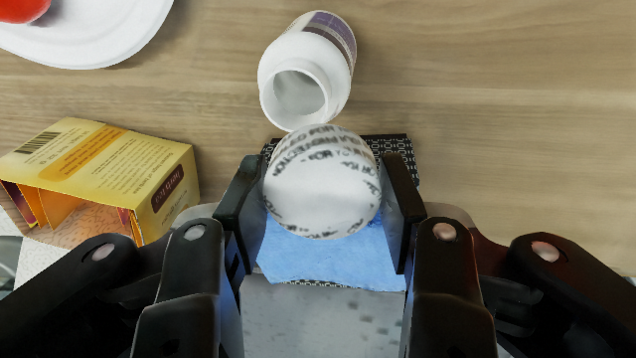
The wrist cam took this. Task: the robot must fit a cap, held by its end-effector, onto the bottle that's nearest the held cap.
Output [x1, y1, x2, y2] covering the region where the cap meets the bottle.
[200, 40, 440, 280]
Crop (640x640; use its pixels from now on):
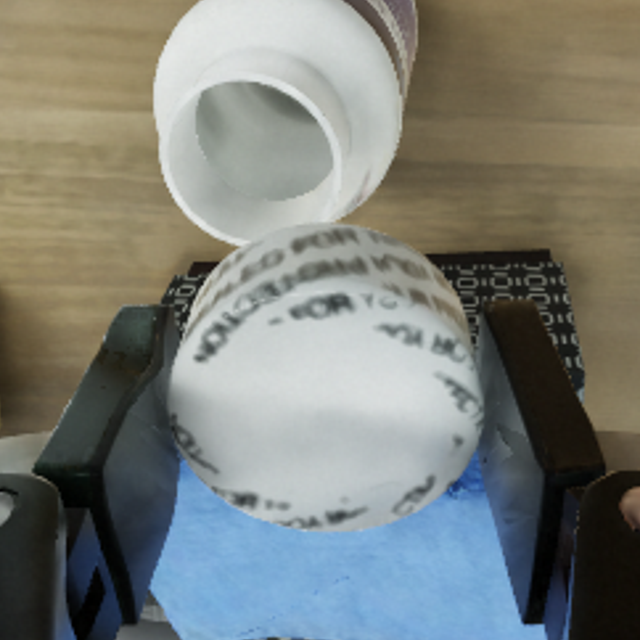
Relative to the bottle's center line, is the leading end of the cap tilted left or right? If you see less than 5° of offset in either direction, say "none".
left
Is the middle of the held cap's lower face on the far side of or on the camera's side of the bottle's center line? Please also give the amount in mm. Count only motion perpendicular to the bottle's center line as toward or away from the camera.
far side, 3 mm
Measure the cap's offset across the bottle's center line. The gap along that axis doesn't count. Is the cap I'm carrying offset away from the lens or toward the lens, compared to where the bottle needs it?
It's offset away from the lens.
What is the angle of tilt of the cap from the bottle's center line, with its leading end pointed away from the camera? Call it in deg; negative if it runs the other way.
4
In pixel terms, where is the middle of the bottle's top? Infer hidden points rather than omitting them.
(250, 166)
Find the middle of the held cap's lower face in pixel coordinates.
(329, 344)
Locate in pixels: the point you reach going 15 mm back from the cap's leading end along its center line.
(328, 414)
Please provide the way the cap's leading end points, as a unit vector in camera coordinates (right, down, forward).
[0.02, -0.60, 0.80]
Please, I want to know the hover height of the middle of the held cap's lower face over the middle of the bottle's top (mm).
33 mm
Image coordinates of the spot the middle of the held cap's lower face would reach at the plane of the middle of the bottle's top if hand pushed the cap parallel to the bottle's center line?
(358, 228)
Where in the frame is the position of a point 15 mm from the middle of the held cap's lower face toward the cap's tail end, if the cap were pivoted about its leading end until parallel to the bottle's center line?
(311, 415)
